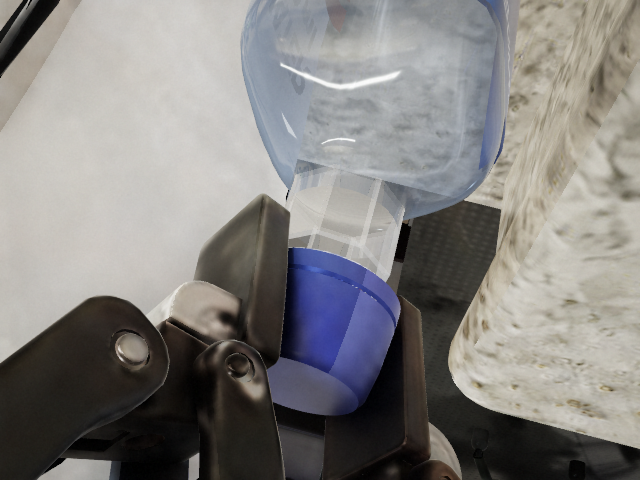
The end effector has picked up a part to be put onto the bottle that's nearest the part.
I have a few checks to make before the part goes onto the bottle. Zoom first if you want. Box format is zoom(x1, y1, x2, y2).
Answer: zoom(200, 180, 440, 420)
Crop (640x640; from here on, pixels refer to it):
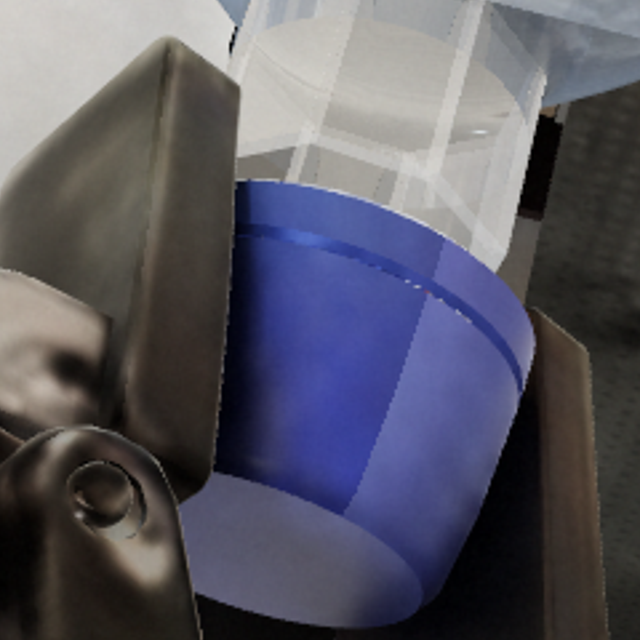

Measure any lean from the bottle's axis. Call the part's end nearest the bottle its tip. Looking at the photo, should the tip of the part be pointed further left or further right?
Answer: It should be pointed further left.

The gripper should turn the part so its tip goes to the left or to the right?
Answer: So the tip goes to the left.

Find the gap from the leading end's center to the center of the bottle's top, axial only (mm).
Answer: 5

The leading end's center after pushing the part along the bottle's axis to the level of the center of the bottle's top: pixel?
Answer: [347, 239]

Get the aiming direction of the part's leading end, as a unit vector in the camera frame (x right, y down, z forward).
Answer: [0.28, -0.81, 0.52]

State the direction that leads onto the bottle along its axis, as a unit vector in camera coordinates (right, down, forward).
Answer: [0.24, -0.79, 0.56]

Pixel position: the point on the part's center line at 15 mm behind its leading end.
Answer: [275, 467]

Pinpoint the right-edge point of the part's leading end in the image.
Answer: [532, 354]

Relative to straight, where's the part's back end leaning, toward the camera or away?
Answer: It's leaning away from the camera.

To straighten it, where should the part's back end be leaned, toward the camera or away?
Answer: It should be leaned toward the camera.

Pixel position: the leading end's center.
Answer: [332, 290]

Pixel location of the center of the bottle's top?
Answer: [339, 236]

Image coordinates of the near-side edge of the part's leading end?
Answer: [362, 186]

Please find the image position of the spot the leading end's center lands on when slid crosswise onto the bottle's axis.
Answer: [324, 288]

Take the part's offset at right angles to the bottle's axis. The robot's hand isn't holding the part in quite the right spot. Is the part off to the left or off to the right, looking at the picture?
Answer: It's off to the right.
